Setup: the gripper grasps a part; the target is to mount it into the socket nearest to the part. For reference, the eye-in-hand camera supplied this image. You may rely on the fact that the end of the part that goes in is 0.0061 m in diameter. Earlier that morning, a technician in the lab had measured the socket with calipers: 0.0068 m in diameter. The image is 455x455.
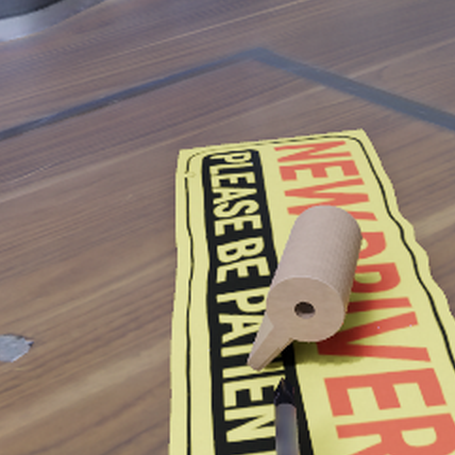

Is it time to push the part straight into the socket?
Not yet. Swing the part's rear end 12° left and 4° away from the camera, pivoting on its leading end. Then guide it straight in.
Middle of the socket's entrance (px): (304, 310)
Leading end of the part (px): (283, 379)
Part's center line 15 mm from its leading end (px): (285, 413)
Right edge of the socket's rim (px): (314, 313)
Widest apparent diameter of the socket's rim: 21 px
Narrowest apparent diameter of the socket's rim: 17 px
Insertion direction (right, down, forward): [0.24, -0.62, 0.75]
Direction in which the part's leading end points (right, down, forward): [0.02, -0.61, 0.79]
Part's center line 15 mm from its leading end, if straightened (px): (272, 414)
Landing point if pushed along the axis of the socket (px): (303, 310)
